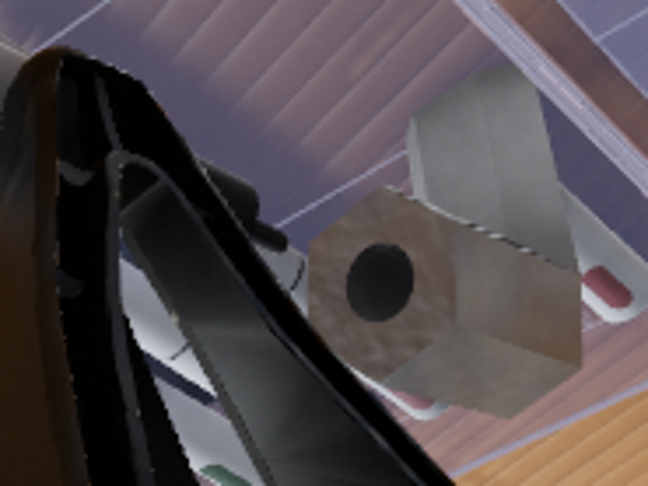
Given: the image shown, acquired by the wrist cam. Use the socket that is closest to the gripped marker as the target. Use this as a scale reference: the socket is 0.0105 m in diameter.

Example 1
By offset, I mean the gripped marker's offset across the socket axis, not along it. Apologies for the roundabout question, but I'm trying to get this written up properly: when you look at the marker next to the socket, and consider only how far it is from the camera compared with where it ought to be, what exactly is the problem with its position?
It's too close to the camera
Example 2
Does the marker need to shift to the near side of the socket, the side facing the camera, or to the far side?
far
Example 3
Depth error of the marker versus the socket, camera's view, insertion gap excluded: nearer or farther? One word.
nearer
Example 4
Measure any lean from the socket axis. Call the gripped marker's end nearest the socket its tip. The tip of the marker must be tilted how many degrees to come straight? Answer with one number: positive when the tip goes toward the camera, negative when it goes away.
-9°
